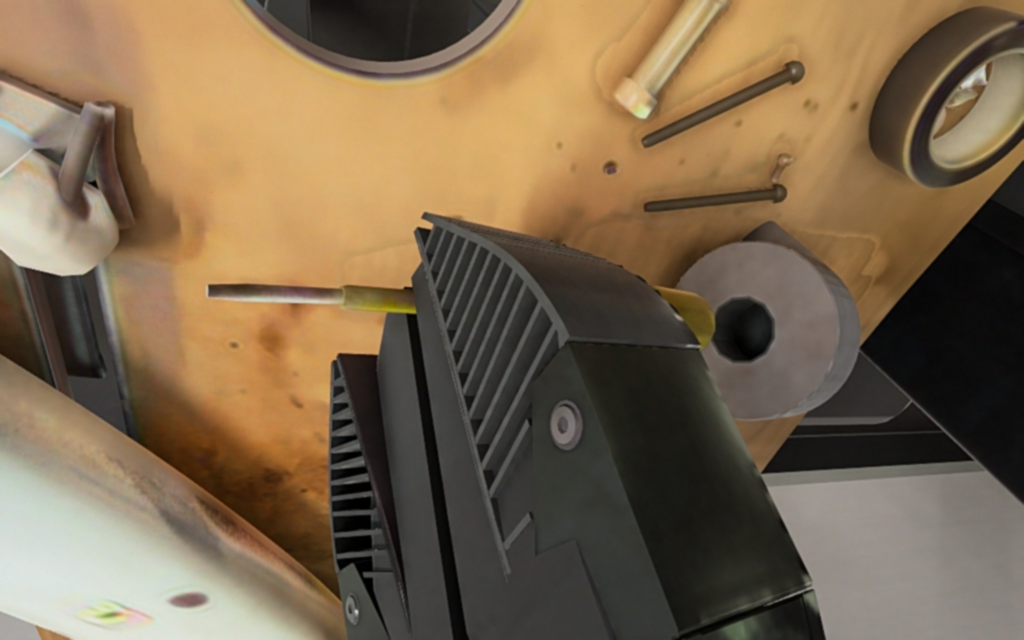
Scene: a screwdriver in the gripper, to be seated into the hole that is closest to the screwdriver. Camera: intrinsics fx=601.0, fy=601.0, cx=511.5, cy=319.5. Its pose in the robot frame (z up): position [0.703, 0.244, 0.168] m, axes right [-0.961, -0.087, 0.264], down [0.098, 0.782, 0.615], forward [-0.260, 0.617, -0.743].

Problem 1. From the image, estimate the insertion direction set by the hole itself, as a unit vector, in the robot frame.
[-0.86, 0.42, -0.29]
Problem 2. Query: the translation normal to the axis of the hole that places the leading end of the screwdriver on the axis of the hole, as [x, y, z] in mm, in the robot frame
[2.1, 1.8, -3.5]
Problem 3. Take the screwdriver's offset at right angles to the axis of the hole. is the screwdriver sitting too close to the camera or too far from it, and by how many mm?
too close to the camera, 4.4 mm
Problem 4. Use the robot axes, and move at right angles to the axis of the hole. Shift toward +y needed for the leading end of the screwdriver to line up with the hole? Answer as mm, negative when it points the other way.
1.8
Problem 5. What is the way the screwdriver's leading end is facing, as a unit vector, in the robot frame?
[-0.91, 0.35, -0.21]
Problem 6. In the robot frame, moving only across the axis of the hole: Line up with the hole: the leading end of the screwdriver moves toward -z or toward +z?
-z
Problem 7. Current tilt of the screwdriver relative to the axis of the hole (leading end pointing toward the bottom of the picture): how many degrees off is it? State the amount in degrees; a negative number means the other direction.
-1.4
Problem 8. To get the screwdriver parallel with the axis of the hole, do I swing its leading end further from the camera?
yes
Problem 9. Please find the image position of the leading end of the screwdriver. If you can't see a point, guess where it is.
(690, 324)
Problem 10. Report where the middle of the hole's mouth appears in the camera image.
(741, 329)
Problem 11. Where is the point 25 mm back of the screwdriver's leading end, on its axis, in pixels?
(632, 319)
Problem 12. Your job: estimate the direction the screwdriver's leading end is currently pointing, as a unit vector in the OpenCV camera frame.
[0.79, 0.05, 0.61]
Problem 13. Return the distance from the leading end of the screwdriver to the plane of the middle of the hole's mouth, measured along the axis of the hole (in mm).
41.9
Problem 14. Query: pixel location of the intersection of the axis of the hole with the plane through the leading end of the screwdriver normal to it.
(677, 322)
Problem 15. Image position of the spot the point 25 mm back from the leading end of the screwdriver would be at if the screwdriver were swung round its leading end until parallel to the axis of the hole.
(641, 318)
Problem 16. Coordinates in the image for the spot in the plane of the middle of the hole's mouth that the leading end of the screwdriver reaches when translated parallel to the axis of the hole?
(753, 331)
